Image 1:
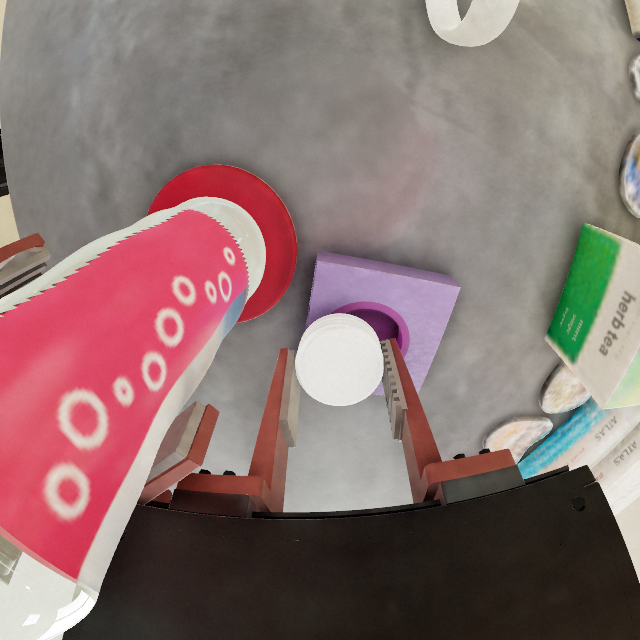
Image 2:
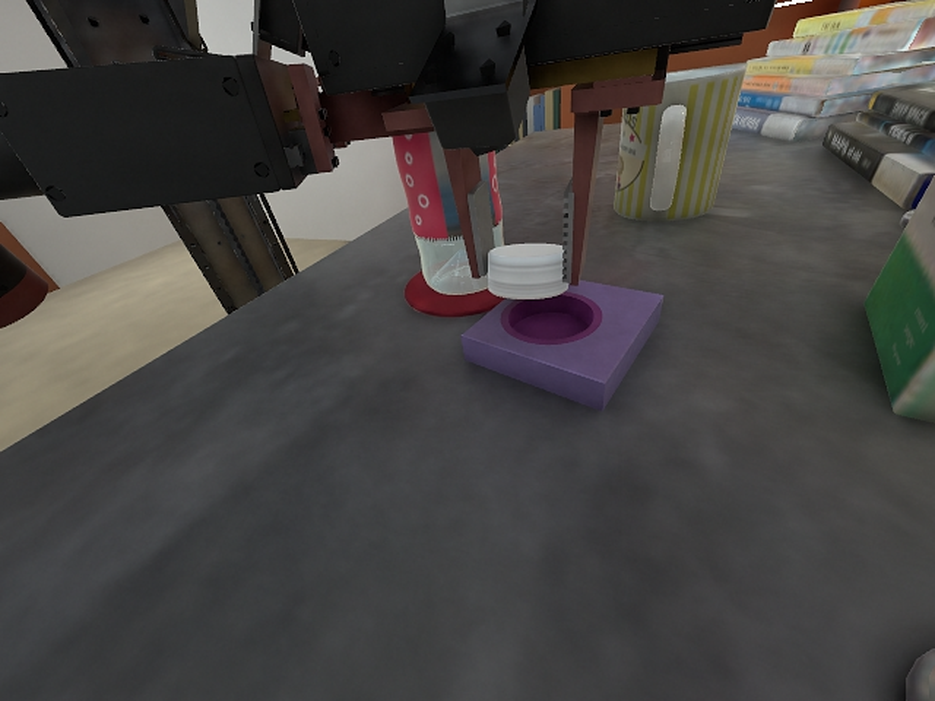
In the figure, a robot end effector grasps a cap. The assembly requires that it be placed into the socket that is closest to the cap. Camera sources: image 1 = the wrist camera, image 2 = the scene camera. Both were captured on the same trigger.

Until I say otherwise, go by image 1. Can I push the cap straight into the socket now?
Not yet. Swing the cap's back end 13 deg away from the viewer, pivoting on its leading end. Move the cap 12 mm to the right and 5 mm away from the viewer. Then guide it straight in.
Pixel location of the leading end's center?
[339, 352]
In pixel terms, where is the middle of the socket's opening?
[363, 344]
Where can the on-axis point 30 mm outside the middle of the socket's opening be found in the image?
[368, 381]
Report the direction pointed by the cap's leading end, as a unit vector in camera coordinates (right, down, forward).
[0.07, -0.29, 0.96]
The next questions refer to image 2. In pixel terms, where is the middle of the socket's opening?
[549, 315]
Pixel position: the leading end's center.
[527, 288]
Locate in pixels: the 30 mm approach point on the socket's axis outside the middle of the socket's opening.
[549, 259]
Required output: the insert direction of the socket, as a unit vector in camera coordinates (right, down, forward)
[0.14, 0.79, 0.59]
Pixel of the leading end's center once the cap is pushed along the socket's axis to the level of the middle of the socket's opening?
[528, 308]
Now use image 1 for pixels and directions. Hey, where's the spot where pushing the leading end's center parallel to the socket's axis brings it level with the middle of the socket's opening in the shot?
[339, 338]
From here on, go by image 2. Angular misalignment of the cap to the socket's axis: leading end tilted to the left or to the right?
Left
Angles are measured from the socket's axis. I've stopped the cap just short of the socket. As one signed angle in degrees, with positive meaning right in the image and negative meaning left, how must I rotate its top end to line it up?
-3°
